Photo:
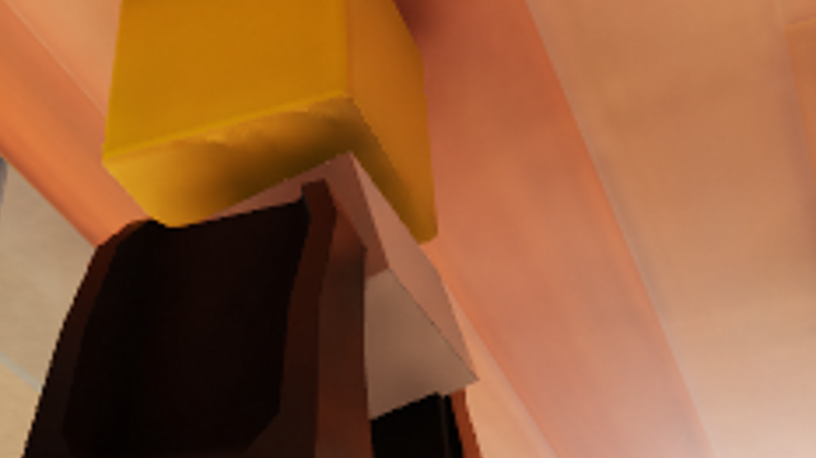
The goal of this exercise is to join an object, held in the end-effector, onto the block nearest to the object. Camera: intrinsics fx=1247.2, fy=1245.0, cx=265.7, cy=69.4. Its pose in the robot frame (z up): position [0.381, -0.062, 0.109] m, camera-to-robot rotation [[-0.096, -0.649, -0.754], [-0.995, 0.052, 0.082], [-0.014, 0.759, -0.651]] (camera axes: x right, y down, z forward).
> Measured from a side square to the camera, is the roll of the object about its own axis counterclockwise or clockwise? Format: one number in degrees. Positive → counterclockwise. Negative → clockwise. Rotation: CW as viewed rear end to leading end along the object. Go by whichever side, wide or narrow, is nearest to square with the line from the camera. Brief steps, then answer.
Across its leading end, its midline runs from (165, 321) to (398, 215)
Square to the camera, that would run from (152, 304) to (405, 234)
So it's rolled about 16° counterclockwise
Answer: 16

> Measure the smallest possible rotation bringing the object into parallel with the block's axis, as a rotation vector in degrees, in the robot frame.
[-13, -1, 0]

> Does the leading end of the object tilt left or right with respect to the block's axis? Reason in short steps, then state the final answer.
Leading end at (279, 269)
10 mm back along its center line: (301, 347)
If it were straight, that would be at (279, 351)
The difference has a component of 22.0 px right
At about 9.51 px/mm, that's 22.0 / 9.51 = 2.3 mm
Its rear end leans asin(2.3 / 10) = 13° that way, so its leading end points left
Answer: left

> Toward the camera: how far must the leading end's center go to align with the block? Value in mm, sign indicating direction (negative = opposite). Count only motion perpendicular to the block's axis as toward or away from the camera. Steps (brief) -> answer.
Leading end at (279, 269), block at (275, 205)
Gap along the axis ≈ 6.6 mm
Pushed straight on, it lands at (280, 219)
Its miss has a component of 14.6 px away from the camera
Scale that way ≈ 4.99 px/mm
Offset = 14.6 / 4.99 = 2.9 mm
Answer: 2.9

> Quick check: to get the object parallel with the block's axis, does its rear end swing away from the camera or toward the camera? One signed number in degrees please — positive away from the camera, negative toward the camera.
2

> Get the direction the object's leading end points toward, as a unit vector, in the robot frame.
[-0.01, 0.23, -0.97]

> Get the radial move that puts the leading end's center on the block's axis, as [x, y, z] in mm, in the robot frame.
[3.0, 0.3, 0.0]
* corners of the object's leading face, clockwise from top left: (100, 266), (349, 149), (439, 272), (221, 368)
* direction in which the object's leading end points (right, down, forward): [-0.22, -0.72, 0.66]
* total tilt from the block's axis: 14°
